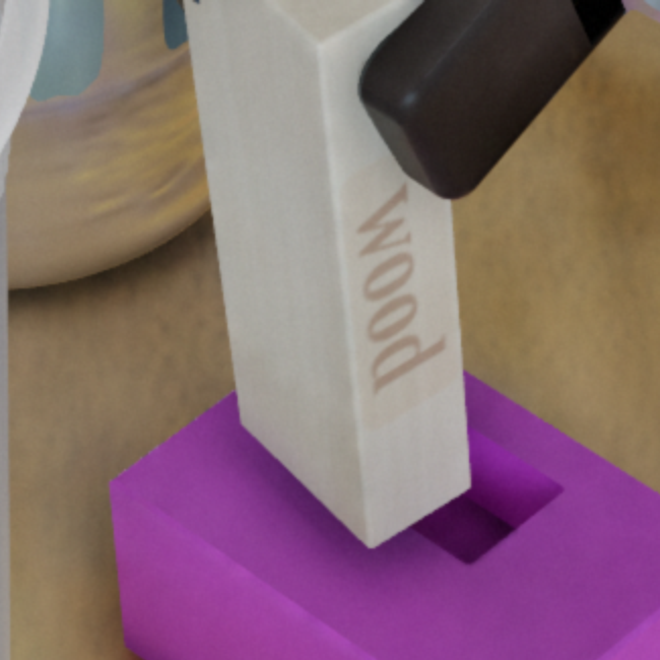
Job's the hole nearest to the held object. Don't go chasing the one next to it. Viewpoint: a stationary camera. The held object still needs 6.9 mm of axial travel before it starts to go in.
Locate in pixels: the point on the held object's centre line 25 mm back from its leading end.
[339, 303]
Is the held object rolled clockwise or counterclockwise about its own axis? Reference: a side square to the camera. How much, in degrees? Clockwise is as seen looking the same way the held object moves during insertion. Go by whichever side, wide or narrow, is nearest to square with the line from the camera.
32° counterclockwise
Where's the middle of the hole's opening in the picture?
[430, 470]
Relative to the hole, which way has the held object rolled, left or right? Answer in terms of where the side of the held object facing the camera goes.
Left
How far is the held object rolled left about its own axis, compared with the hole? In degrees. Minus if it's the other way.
10
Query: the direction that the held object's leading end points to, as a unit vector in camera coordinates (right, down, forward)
[0.11, 0.60, 0.79]
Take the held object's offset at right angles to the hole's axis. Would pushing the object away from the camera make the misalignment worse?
No
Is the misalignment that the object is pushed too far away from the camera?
No
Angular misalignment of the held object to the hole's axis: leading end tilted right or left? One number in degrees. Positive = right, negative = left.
3
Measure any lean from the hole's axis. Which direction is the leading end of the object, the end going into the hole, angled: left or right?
right
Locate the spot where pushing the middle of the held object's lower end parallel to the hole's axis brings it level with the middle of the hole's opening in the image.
[356, 498]
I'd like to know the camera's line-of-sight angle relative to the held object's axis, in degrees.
42
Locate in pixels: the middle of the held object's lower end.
[354, 456]
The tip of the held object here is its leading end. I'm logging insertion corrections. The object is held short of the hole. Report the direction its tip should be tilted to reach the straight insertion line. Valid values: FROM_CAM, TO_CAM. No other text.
TO_CAM
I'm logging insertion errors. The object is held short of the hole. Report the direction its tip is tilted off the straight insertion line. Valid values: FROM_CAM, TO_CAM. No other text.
FROM_CAM
